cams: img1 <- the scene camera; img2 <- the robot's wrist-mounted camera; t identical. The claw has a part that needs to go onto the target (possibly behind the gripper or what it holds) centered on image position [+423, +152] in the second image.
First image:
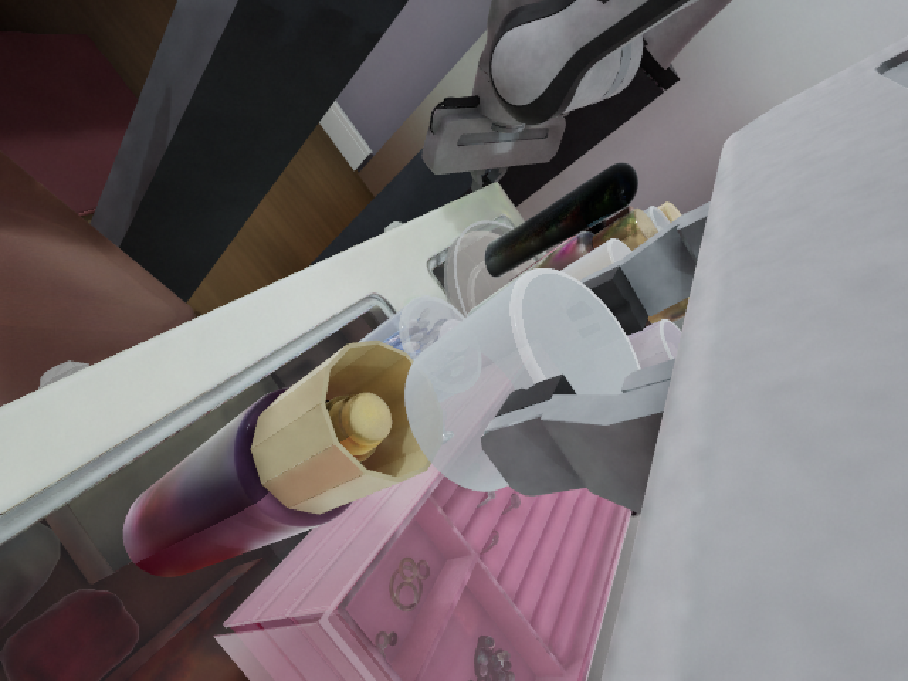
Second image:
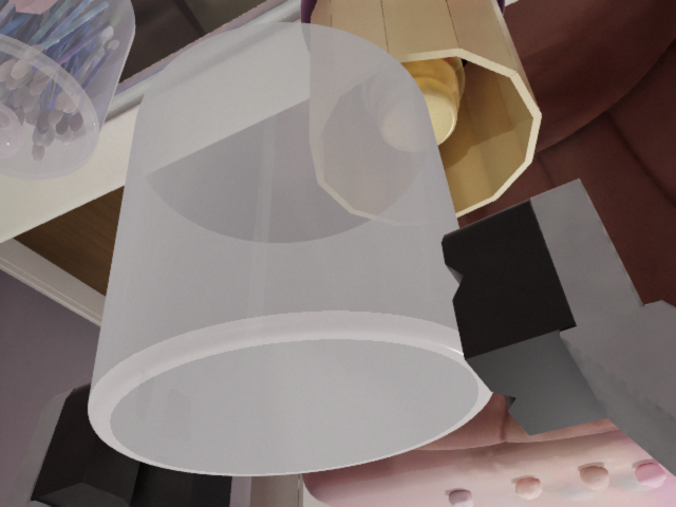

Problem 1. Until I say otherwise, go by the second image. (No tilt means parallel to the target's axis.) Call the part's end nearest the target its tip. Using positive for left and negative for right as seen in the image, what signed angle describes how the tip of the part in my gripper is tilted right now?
4°

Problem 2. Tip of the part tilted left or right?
Left

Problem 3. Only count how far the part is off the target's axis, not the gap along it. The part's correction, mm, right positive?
24.2 mm

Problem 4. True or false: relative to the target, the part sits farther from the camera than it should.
False

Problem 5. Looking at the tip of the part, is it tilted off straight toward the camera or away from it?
Toward
